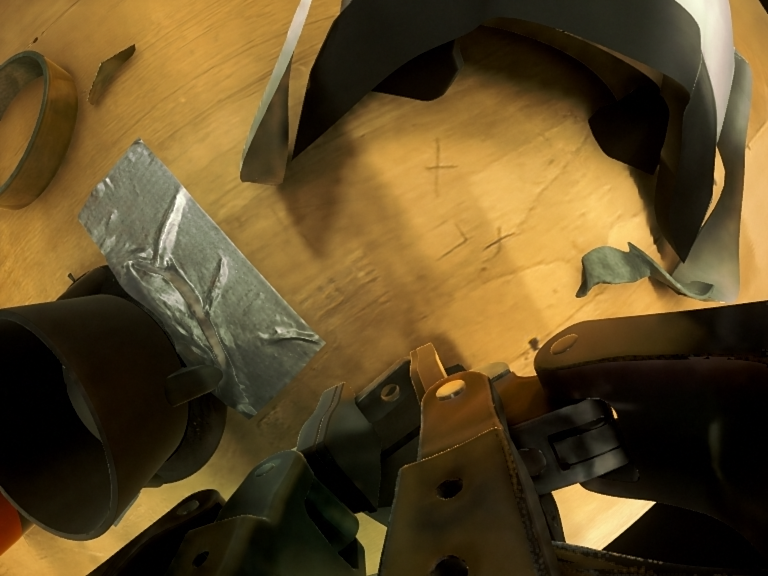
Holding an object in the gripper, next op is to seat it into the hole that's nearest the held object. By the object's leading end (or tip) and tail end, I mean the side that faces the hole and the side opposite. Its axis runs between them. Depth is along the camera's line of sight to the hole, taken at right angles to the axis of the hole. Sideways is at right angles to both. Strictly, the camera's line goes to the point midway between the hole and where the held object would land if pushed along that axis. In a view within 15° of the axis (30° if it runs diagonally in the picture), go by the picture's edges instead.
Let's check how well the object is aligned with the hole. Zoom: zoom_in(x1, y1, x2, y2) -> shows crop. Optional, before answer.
zoom_in(340, 350, 470, 480)
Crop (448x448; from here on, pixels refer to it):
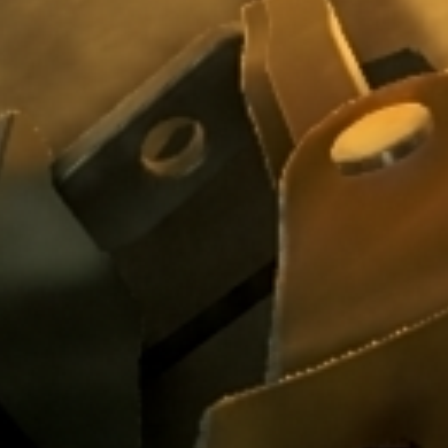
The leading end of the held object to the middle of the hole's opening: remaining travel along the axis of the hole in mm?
10 mm
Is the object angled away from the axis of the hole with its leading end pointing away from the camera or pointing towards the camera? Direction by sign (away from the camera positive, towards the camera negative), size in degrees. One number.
-1
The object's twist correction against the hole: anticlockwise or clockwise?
The twist correction is clockwise.
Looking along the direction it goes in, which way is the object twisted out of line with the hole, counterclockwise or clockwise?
It's twisted 5° counterclockwise out of line.
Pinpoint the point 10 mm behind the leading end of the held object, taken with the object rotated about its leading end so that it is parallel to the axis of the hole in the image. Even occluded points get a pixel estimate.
(133, 103)
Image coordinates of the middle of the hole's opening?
(254, 289)
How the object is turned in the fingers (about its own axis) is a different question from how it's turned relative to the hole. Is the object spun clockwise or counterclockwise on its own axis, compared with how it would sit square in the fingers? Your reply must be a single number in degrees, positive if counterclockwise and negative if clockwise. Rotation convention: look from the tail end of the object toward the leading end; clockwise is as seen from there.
13
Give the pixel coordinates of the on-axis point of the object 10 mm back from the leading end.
(132, 101)
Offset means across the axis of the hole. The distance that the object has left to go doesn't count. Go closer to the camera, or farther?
Closer.
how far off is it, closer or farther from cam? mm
farther, 4 mm
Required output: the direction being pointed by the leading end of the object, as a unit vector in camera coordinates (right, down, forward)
[0.59, 0.73, 0.34]
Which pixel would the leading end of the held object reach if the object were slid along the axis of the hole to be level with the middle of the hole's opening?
(266, 238)
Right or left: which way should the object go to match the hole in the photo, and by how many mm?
Left, 4 mm
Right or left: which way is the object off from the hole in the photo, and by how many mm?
Right, 4 mm
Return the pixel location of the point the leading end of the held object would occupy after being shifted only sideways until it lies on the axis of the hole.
(189, 227)
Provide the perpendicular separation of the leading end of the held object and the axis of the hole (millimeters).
5
